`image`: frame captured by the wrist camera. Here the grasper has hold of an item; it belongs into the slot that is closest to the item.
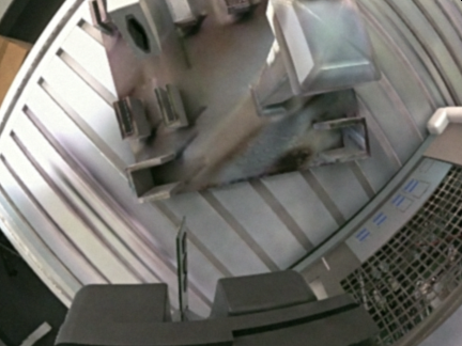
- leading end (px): [181, 225]

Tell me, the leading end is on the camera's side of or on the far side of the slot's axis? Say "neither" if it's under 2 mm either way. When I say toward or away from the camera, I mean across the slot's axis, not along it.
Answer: far side

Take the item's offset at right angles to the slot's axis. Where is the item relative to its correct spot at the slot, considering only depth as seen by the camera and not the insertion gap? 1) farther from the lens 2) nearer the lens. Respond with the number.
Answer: 1

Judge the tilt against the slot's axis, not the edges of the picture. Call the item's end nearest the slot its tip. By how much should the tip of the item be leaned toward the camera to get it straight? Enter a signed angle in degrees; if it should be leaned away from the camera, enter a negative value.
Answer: -23°

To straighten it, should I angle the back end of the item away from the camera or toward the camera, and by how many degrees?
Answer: Toward the camera, 23 degrees

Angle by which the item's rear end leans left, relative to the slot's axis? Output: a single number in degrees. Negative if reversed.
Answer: 5

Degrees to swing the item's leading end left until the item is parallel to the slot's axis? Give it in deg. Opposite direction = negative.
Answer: 5
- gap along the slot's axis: 131.0 mm
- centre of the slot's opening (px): [139, 35]
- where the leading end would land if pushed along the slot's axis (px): [148, 40]
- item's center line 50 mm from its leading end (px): [184, 294]
